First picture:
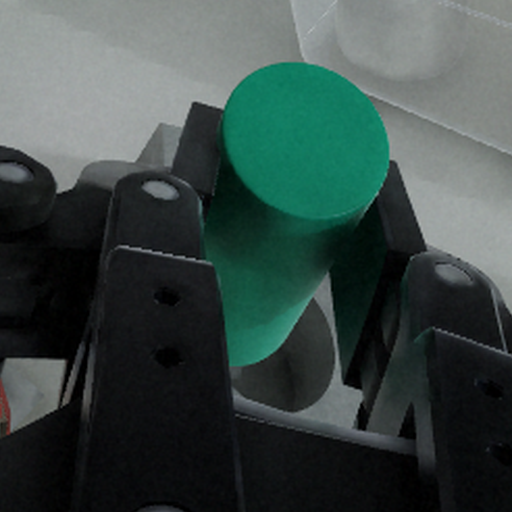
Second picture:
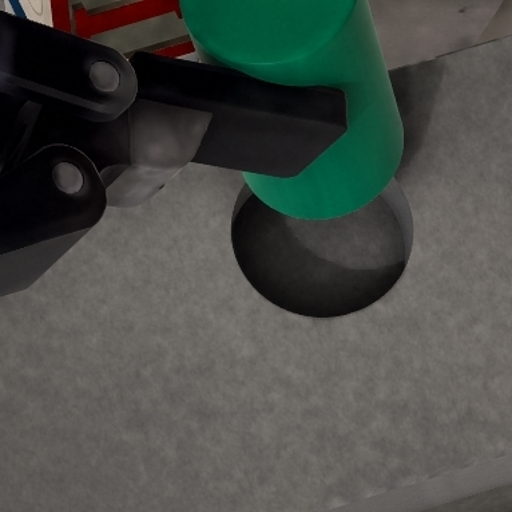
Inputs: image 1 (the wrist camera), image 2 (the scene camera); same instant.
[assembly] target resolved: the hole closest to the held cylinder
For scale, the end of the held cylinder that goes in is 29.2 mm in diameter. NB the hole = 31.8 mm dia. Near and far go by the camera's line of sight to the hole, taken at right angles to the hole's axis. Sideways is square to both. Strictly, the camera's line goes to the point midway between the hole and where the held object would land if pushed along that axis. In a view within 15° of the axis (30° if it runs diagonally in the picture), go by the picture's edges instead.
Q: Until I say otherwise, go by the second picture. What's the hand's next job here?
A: Tilt the held cylinder's tail end 12° to the right and 11° toward the bottom of the picture, pivoting on its leading end. Shift the held cylinder 0.0133 m toward the bottom of the picture. Then guide it straight in.
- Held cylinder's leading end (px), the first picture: [231, 292]
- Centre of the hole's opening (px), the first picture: [271, 334]
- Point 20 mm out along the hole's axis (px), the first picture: [316, 283]
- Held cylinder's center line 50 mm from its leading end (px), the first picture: [292, 171]
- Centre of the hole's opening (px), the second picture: [322, 230]
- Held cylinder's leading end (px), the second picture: [321, 145]
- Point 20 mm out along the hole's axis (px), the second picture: [329, 204]
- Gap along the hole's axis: 0.0074 m
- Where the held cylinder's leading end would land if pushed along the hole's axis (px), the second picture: [318, 155]
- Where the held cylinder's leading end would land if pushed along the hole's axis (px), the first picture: [216, 311]

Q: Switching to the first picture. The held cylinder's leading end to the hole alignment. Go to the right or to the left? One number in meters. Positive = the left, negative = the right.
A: -0.0118

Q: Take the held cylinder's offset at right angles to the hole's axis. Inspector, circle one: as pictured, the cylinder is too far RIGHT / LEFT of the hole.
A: Left
